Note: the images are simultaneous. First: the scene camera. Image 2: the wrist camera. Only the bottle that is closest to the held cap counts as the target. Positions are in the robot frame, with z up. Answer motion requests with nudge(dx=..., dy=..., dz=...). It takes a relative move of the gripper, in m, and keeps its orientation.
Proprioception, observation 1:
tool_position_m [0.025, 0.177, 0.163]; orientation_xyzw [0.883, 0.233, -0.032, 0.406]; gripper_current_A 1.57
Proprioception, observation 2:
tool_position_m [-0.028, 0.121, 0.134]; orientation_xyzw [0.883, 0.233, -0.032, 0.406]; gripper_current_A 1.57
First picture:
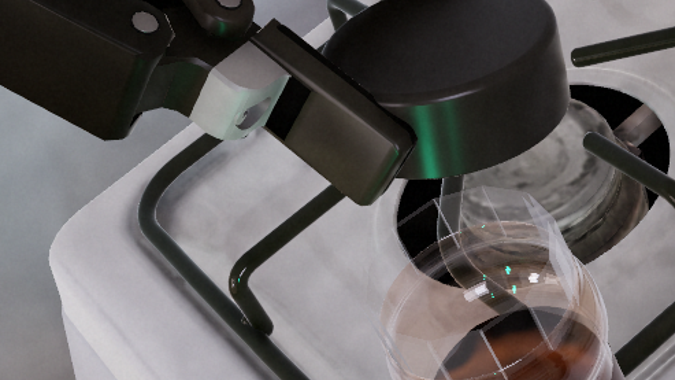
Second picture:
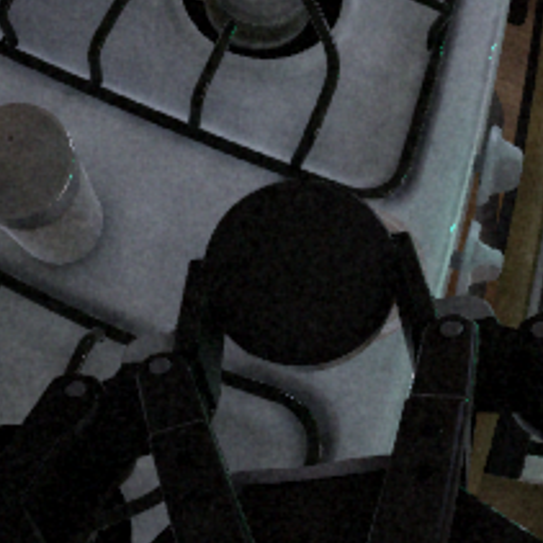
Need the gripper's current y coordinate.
0.121
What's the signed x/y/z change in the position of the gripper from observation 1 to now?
[-0.053, -0.056, -0.029]
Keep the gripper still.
nudge(dx=0.000, dy=0.000, dz=0.000)
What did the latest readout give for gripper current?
1.57 A
